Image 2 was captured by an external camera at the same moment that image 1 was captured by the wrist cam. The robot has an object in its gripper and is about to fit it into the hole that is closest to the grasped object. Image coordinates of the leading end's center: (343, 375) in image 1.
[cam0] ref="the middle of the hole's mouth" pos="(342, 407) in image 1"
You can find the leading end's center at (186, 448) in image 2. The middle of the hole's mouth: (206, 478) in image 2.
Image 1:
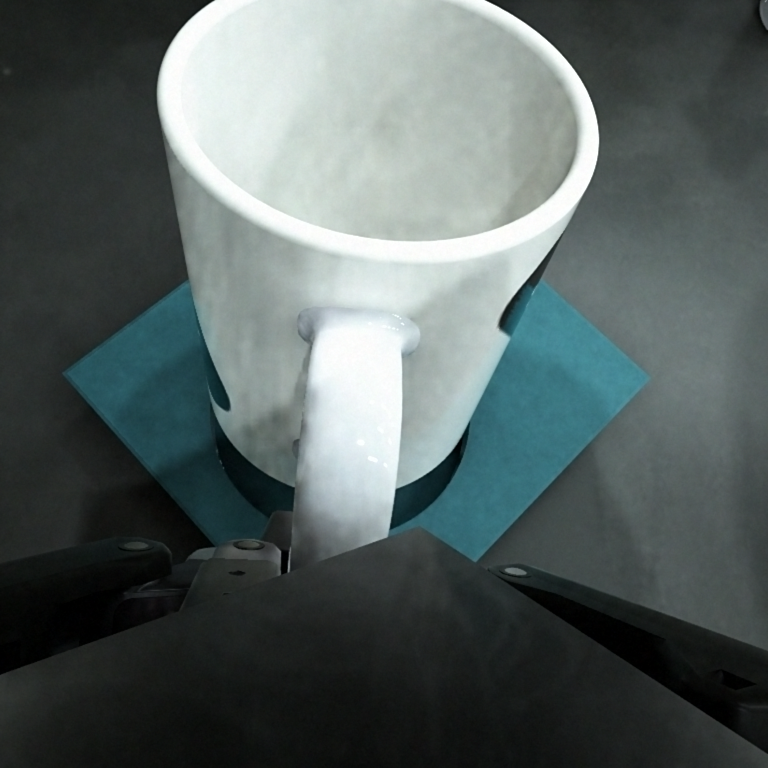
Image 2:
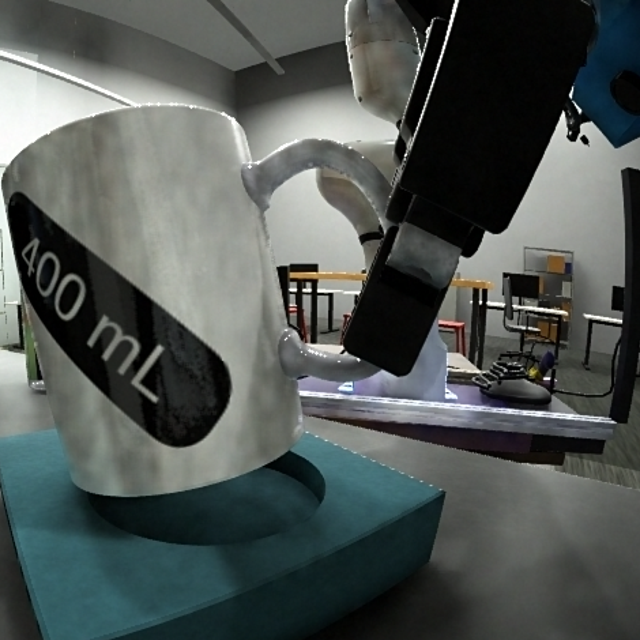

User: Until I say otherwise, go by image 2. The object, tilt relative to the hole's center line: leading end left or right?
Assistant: right
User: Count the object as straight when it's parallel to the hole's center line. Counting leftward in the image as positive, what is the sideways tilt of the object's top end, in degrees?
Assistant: 11°
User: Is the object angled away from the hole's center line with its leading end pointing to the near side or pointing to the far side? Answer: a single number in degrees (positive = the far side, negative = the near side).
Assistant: -5
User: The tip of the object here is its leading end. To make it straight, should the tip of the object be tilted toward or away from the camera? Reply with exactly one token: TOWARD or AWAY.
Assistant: AWAY
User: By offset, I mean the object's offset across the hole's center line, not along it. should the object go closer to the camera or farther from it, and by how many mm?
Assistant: closer to the camera, 2 mm
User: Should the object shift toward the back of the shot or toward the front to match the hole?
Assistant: Toward the front
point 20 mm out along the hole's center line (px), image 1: (344, 386)
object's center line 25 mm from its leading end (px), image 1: (350, 329)
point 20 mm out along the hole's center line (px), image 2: (205, 426)
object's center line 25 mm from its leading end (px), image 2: (171, 380)
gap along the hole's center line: 0.011 m
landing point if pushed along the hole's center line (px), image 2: (187, 476)
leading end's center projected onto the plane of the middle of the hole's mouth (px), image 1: (342, 387)
